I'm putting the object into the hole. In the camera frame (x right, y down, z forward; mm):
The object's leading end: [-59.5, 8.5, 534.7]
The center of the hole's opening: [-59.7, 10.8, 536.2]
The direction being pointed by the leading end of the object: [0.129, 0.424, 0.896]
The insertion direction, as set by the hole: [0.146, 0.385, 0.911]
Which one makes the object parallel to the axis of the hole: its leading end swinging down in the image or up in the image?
up
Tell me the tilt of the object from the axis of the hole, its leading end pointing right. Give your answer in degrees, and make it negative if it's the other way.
-1.0
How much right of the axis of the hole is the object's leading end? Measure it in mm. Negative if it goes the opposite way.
0.6
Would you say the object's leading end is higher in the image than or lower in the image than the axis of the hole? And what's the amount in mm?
higher, 1.5 mm
